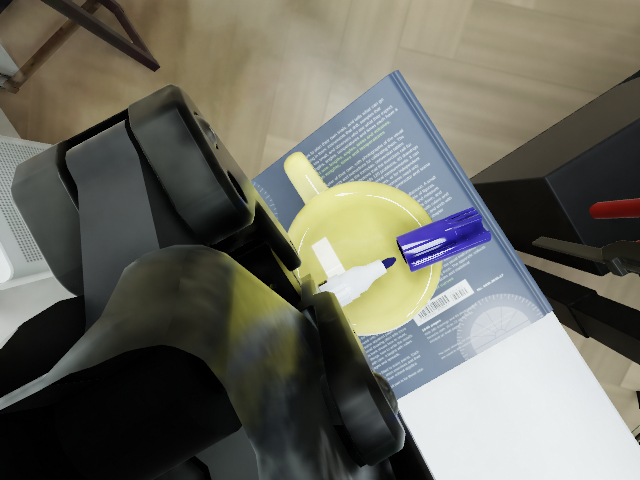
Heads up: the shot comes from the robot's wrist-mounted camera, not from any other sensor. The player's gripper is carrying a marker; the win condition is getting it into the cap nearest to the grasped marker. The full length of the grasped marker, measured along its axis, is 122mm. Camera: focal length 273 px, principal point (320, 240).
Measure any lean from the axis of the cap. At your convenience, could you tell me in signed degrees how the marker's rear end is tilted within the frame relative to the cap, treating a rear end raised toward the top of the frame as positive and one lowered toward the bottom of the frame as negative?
-8°
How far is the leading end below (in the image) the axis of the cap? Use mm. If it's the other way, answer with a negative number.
+2.0
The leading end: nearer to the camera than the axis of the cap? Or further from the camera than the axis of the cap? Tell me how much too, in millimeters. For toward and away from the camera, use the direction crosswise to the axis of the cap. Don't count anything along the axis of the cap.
Hard to tell from this view: probably between 9.0 mm nearer and 14.0 mm further. A closer look or another angle would help.
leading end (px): (396, 258)
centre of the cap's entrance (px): (401, 251)
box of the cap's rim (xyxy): [396, 239, 407, 264]
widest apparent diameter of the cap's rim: 27 px
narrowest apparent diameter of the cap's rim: 3 px
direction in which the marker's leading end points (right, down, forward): [0.87, -0.49, 0.02]
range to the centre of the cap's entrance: 14.1 cm
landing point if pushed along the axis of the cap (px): (404, 255)
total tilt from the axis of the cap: 12°
